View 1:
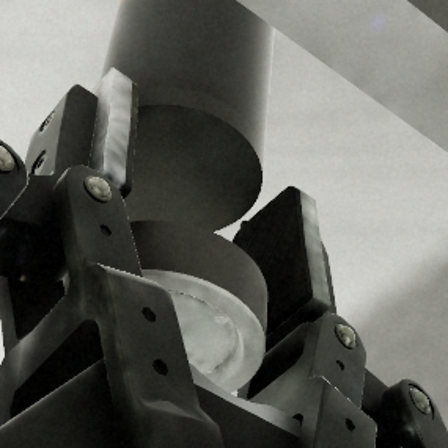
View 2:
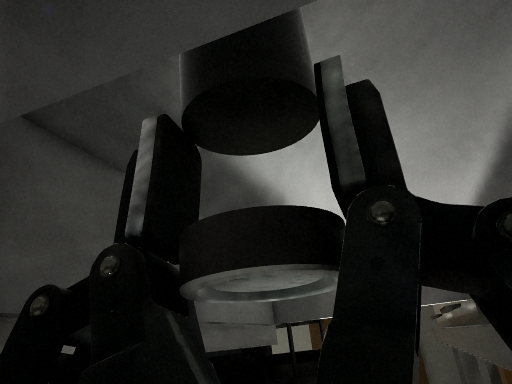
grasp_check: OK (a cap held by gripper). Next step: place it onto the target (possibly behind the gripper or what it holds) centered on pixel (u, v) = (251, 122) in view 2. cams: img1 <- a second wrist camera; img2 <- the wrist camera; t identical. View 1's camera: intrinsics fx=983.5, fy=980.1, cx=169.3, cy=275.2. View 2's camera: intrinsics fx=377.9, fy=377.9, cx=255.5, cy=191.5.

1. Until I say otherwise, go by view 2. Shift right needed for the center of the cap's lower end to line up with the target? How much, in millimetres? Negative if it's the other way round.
0.6
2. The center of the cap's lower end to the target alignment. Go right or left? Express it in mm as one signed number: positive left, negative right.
-0.6
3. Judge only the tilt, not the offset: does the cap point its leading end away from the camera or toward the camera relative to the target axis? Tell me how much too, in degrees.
1.8 degrees away
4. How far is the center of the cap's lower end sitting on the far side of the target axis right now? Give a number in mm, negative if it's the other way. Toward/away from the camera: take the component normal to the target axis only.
-3.3
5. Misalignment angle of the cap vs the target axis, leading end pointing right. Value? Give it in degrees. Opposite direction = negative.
1.1
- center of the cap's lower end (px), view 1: x=163, y=293
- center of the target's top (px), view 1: x=170, y=175
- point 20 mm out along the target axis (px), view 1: x=160, y=242
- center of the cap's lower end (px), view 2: x=262, y=236
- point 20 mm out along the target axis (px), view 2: x=259, y=185
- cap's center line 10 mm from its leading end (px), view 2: x=266, y=276
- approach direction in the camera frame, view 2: [-0.10, -0.92, 0.38]
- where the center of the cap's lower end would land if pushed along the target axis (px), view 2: x=249, y=116
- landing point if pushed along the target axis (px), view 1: x=181, y=168
